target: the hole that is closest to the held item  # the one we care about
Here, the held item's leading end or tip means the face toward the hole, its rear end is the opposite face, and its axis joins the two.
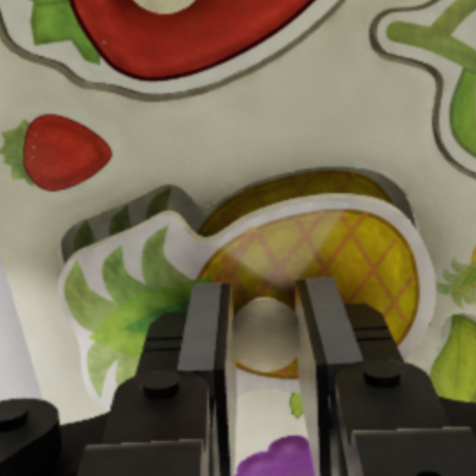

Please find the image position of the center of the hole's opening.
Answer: [245, 268]

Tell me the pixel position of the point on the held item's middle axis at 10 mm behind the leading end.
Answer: [251, 318]

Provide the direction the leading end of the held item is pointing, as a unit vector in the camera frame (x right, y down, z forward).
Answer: [-0.01, -0.17, 0.99]

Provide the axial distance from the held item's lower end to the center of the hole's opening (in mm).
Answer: 9.7 mm

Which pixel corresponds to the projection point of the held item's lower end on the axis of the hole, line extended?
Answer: [250, 296]

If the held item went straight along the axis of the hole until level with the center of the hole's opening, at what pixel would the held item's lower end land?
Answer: [245, 269]

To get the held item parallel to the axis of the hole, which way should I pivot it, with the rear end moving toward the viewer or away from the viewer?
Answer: Away

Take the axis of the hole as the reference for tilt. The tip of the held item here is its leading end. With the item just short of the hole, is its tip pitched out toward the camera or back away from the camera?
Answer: Back away from the camera

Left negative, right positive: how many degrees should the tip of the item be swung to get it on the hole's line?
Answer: -2°

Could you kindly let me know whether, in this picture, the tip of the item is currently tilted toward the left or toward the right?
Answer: The tip is tilted toward the right.
